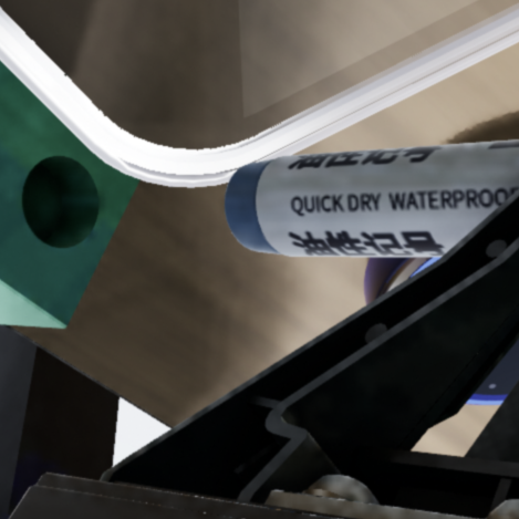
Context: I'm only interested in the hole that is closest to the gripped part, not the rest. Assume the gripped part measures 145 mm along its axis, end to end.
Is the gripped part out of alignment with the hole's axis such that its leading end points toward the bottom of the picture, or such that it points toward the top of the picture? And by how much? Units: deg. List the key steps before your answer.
Leading end at [253, 207]
30 mm back along its center line: [401, 202]
If it were straight, that would be at [400, 204]
The difference has a component of 2.2 px toward the top of the picture
At about 6.74 px/mm, that's 2.2 / 6.74 = 0.3 mm
Its back end leans asin(0.3 / 30) = 1° that way, so its leading end points toward the bottom of the picture
Answer: 1° down
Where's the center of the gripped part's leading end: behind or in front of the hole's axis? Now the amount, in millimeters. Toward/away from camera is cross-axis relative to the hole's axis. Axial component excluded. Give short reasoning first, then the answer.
Leading end at [253, 207], hole at [61, 201]
Gap along the axis ≈ 44.3 mm
Pushed straight in, it lands at [77, 210]
Its miss has a component of 16.3 px away from the viewer
Scale that way ≈ 4.43 px/mm
Offset = 16.3 / 4.43 = 3.7 mm
Answer: 3.7 mm behind
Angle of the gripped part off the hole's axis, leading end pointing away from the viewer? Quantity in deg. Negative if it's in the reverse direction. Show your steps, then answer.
If it were straight, the gripped part would be seen about 47° from end-on
It's seen about 47° from end-on
Its back end leans 47 - 47 = 0°
Answer: 0
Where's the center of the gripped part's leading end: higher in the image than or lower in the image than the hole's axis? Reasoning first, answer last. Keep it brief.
Leading end at [253, 207], hole at [61, 201]
Gap along the axis ≈ 44.3 mm
Pushed straight in, it lands at [77, 210]
Its miss has a component of 9.4 px toward the bottom of the picture
Scale that way ≈ 5.52 px/mm
Offset = 9.4 / 5.52 = 1.7 mm
Answer: lower
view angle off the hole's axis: 38°
